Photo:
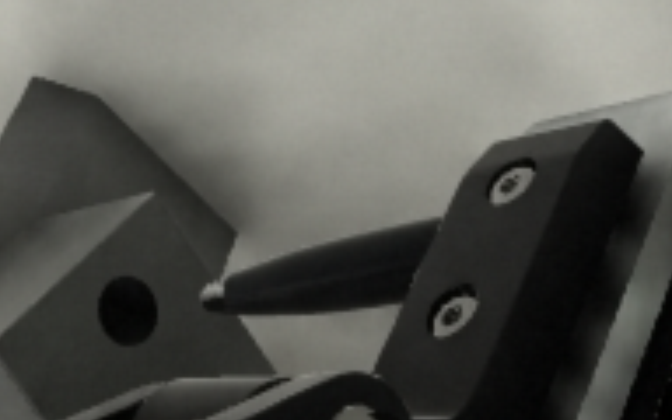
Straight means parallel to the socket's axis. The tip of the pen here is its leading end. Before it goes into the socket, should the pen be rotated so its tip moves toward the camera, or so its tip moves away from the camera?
It should be rotated so its tip moves away from the camera.

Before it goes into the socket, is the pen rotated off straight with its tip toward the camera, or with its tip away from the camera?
It's rotated with its tip toward the camera.

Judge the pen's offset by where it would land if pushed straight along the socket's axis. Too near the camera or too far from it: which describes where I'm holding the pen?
Too near the camera.

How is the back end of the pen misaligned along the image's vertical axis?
Tilted up
